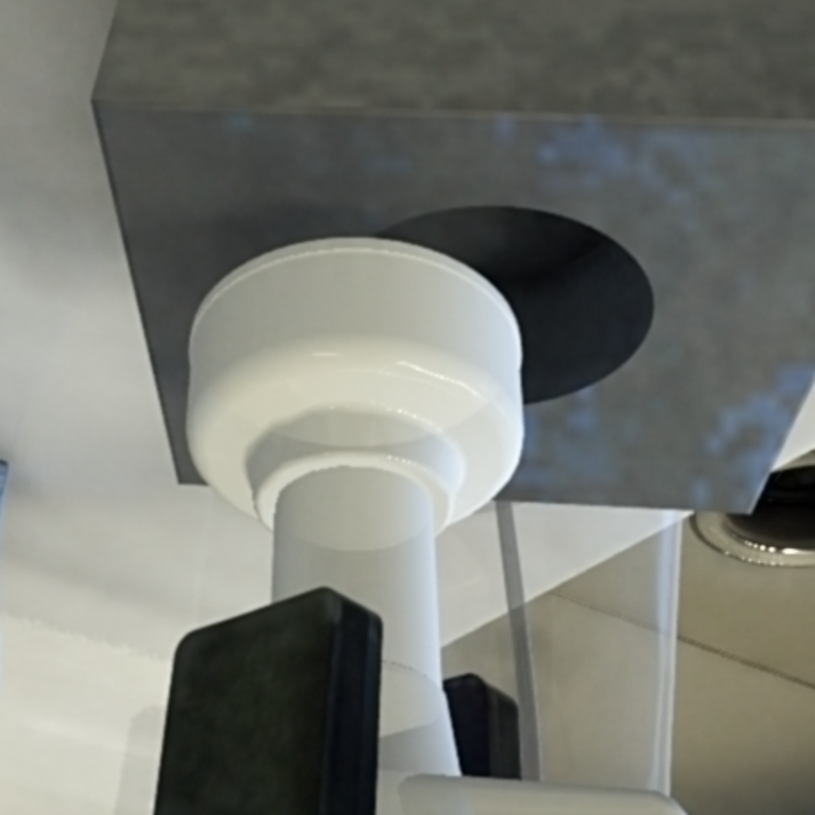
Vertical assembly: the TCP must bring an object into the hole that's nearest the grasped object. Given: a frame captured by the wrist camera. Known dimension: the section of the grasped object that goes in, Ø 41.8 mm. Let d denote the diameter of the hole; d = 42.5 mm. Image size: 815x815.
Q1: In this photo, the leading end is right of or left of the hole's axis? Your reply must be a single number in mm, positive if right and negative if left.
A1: -17
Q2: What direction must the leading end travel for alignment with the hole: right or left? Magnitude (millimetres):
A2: Right, 17 mm
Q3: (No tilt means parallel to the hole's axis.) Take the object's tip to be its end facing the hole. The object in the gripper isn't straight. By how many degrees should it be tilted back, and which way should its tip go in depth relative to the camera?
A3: 3°, tip toward the camera
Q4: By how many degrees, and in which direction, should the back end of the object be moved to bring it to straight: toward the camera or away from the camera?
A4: 3°, away from the camera
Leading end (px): [354, 351]
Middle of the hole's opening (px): [485, 316]
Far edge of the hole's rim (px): [477, 407]
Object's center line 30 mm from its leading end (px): [351, 559]
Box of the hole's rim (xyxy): [323, 206, 653, 406]
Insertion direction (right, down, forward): [0.08, -0.78, 0.63]
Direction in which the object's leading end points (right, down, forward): [0.03, -0.74, 0.67]
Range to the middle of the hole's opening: 16.5 cm
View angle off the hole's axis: 52°
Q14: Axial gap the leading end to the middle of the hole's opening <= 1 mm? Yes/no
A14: No
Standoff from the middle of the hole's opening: 7 mm
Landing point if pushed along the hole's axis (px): [357, 308]
